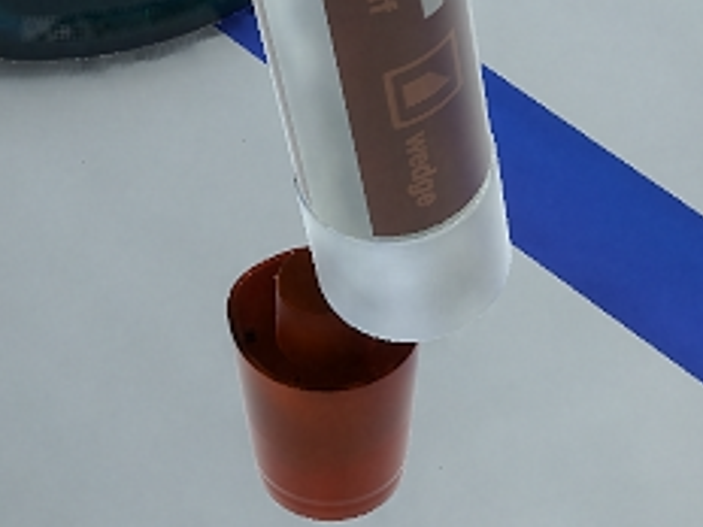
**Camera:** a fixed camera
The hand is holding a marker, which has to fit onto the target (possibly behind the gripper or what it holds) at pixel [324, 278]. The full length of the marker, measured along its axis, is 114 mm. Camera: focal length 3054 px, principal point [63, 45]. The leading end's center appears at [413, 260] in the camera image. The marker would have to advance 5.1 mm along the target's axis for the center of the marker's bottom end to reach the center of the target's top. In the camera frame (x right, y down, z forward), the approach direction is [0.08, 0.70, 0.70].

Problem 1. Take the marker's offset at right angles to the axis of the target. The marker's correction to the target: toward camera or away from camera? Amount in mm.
Away from camera, 2.3 mm.
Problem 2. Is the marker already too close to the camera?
Yes
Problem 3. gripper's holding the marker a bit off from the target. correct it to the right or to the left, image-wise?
to the left
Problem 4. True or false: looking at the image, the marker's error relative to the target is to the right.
True
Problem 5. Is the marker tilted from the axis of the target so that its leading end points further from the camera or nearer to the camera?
Further
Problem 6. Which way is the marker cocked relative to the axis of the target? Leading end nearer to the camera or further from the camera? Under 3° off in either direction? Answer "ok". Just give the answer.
Further
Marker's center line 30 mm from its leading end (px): [375, 68]
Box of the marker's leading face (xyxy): [317, 179, 511, 344]
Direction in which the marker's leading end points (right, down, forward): [0.20, 0.59, 0.78]
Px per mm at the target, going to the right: 10.7
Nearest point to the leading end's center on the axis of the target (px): [323, 242]
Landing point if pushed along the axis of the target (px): [413, 296]
